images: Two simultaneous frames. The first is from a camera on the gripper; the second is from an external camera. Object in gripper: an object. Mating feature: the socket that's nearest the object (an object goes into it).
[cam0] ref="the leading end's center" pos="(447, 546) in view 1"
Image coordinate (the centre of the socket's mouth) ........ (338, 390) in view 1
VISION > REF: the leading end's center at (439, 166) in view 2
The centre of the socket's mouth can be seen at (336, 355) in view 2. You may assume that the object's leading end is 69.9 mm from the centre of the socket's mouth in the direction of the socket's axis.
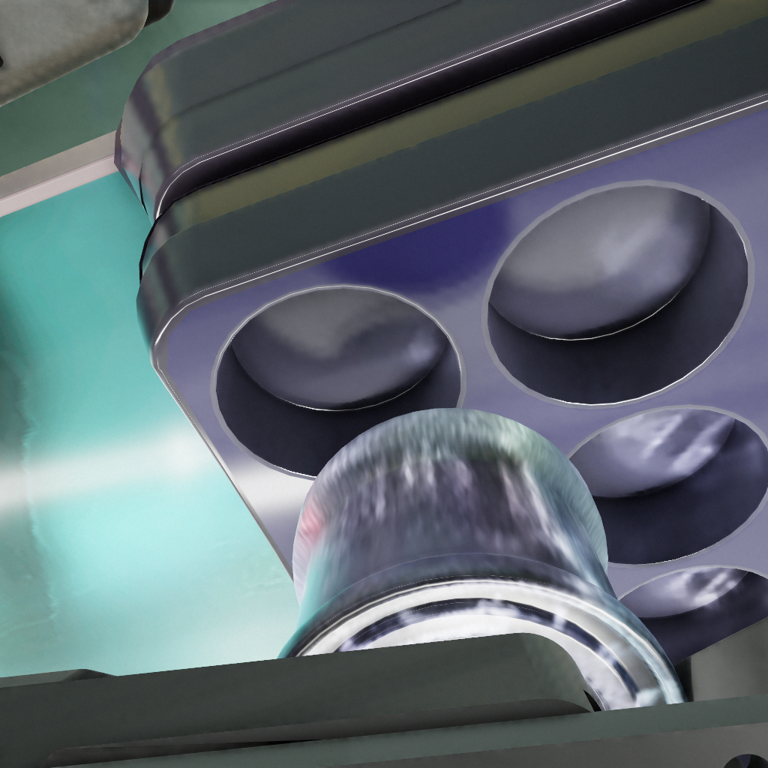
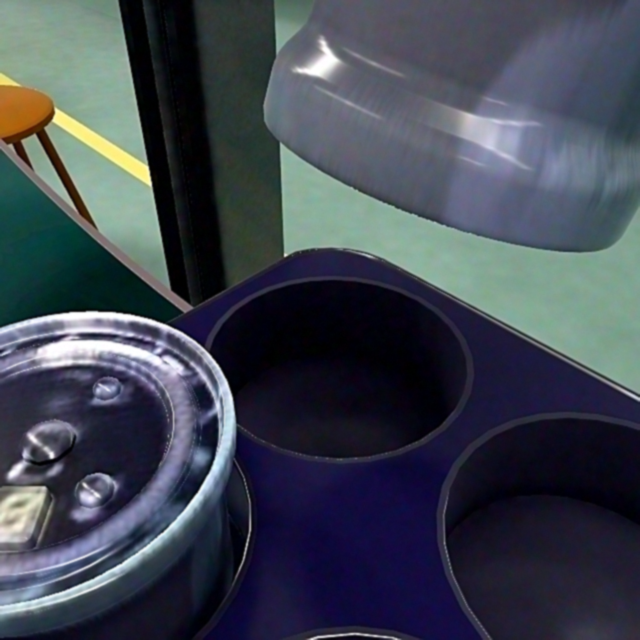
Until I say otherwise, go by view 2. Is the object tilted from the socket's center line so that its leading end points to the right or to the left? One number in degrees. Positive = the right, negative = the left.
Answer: -15
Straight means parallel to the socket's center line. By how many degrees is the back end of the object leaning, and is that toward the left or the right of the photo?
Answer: 15°, toward the right.
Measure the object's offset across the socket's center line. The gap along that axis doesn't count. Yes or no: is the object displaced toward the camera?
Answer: Yes
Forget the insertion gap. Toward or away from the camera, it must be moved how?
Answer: Away from the camera
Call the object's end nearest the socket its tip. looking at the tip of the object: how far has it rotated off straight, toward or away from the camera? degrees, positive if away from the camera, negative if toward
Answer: -12°
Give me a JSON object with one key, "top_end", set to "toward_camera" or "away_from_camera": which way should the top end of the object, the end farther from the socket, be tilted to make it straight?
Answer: {"top_end": "toward_camera"}
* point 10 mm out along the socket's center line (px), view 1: (338, 411)
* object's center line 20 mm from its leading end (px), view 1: (452, 592)
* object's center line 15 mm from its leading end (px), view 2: (470, 88)
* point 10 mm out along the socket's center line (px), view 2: (337, 329)
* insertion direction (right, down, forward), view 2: [0.00, 0.76, 0.65]
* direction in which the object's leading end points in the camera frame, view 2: [-0.28, 0.83, 0.49]
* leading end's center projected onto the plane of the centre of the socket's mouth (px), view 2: (407, 410)
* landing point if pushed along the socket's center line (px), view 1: (427, 367)
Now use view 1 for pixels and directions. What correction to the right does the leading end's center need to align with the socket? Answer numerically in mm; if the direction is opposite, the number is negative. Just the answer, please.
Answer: -26.6
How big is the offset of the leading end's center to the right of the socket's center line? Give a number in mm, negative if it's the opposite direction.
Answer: 26.6
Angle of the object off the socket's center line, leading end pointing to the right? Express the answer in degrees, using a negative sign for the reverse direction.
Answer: 1
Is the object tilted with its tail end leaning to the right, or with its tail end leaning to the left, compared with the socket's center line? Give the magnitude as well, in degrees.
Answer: 1° left
